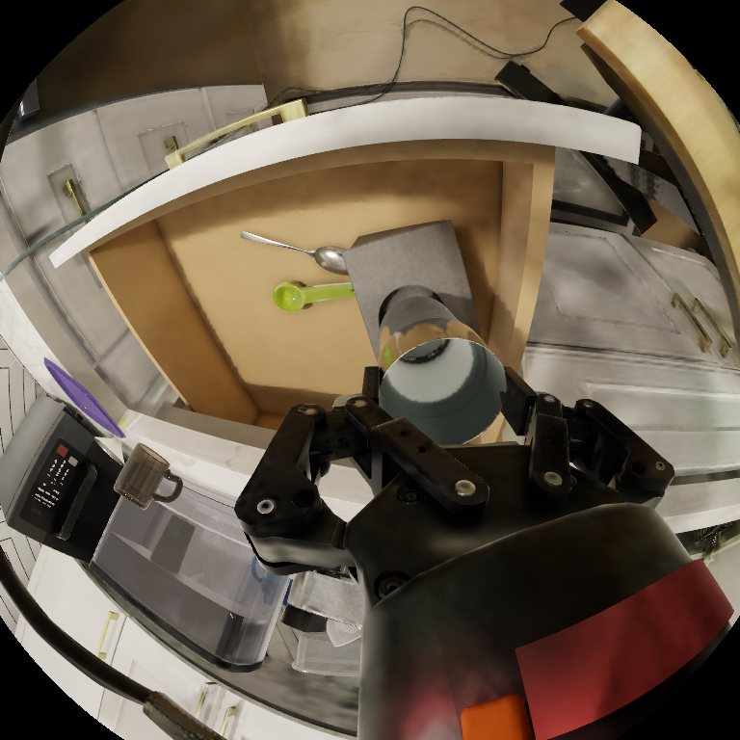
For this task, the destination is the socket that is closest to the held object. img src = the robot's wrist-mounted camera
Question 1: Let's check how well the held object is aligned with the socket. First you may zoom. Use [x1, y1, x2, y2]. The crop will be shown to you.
[280, 220, 500, 440]
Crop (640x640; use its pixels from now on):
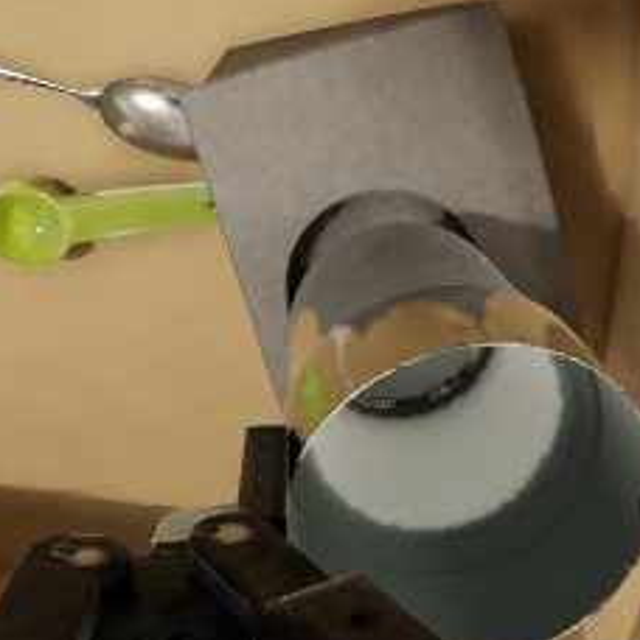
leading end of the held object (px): (397, 320)
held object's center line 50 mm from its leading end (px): (430, 402)
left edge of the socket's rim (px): (284, 288)
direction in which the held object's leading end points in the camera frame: [-0.01, -0.47, 0.88]
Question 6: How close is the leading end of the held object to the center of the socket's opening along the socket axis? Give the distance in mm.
Hard to tell from nearly end-on: roughly 20 to 47 mm. A look from the side would help.
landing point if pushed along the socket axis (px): (393, 302)
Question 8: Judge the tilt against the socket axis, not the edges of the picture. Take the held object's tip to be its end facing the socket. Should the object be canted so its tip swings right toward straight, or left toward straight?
Right
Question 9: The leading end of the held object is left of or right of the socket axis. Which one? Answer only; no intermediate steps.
right
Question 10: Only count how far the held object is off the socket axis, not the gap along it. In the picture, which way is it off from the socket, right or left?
right
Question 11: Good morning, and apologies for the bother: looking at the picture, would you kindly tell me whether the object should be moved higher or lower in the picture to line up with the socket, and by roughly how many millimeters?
Higher, by 3.4 mm
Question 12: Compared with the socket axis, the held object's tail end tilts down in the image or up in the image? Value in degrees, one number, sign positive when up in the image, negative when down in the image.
-8
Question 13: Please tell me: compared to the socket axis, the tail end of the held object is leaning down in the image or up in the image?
down
